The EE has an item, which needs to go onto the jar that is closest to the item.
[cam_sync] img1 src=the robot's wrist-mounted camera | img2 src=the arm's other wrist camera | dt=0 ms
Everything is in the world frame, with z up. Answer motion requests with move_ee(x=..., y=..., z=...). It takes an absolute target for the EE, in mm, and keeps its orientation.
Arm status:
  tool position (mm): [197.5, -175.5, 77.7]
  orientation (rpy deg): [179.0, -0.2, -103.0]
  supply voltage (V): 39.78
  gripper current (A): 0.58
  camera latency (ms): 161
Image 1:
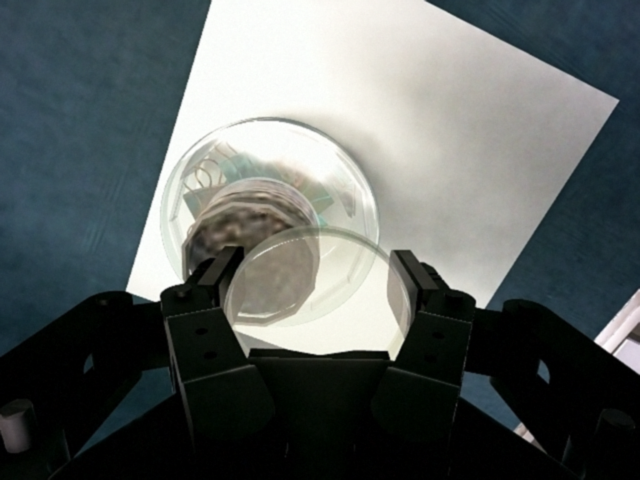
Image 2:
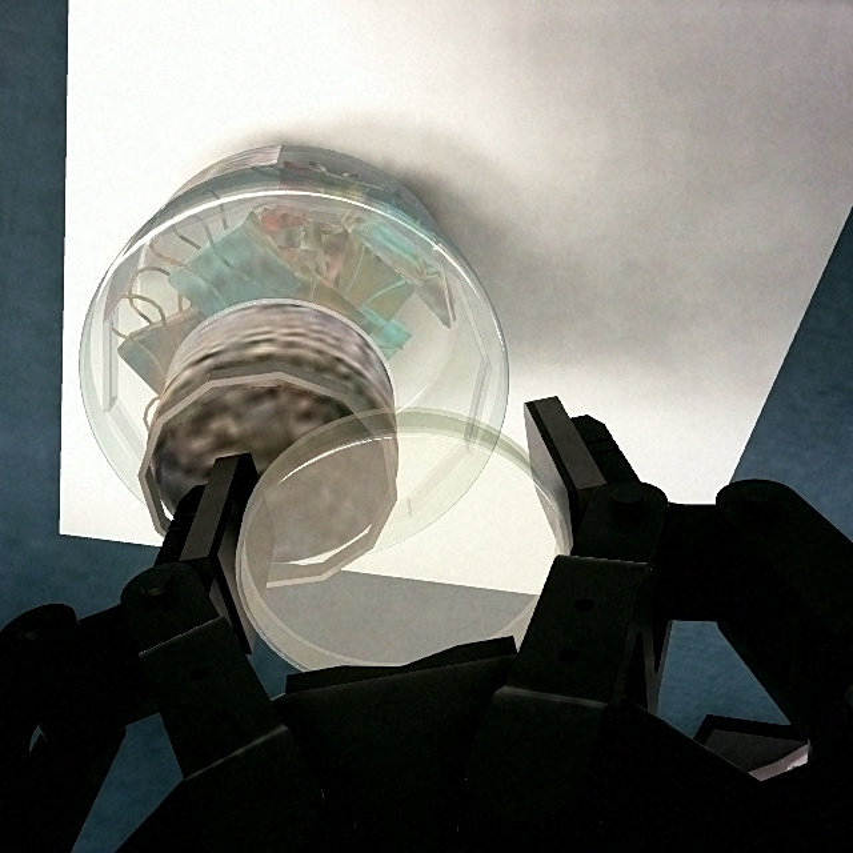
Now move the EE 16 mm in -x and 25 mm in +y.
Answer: move_ee(x=181.5, y=-150.5, z=77.7)
